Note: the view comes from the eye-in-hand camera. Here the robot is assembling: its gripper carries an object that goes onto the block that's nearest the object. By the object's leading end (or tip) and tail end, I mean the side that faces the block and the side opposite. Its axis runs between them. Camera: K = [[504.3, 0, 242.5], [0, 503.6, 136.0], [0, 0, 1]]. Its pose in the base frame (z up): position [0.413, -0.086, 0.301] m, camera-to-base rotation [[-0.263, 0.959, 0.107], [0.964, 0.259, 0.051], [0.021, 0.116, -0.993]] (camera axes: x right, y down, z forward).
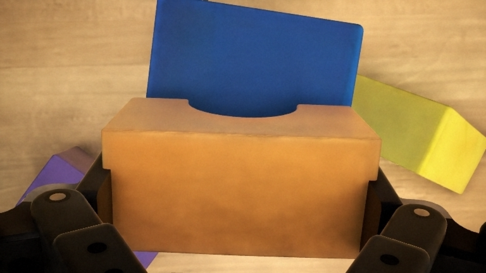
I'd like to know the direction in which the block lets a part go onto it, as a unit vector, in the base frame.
[0.00, 0.00, -1.00]

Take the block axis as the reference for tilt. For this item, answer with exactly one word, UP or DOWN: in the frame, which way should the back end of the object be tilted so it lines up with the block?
UP

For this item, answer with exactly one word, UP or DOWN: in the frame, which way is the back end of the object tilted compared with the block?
DOWN

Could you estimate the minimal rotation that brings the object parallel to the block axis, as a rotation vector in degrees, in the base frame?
[2, -10, 0]

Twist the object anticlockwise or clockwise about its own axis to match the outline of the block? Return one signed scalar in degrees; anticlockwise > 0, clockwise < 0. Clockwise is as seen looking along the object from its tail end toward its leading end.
-5.4

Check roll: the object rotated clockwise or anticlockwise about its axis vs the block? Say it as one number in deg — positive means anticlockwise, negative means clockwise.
5.4

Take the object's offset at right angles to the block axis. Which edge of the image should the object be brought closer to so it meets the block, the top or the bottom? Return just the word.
top

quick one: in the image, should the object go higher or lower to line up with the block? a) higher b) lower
a

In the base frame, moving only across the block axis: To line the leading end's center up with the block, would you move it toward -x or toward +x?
-x

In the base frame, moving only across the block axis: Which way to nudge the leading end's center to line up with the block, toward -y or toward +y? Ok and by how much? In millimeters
0 mm
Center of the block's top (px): [248, 109]
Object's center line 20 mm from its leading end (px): [239, 173]
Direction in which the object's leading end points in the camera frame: [-0.01, -0.30, 0.96]

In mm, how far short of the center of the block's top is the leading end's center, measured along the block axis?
Can't tell exactly when looking along the axis: probably 0 to 17 mm. A look from the side would help.
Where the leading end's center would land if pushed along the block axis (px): [239, 147]
